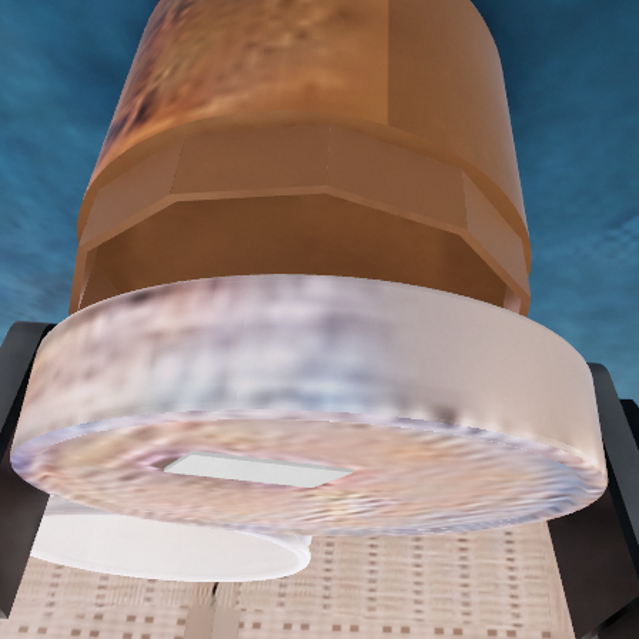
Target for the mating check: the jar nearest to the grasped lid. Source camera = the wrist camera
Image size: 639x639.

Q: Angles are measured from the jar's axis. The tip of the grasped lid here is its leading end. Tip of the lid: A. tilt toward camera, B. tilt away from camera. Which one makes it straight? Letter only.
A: B

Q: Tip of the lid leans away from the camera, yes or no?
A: No

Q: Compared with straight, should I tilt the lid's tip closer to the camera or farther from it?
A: Farther from the camera.

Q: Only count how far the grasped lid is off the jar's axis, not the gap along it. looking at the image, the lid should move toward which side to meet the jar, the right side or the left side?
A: the left side

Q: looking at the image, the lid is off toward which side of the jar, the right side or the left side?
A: the right side
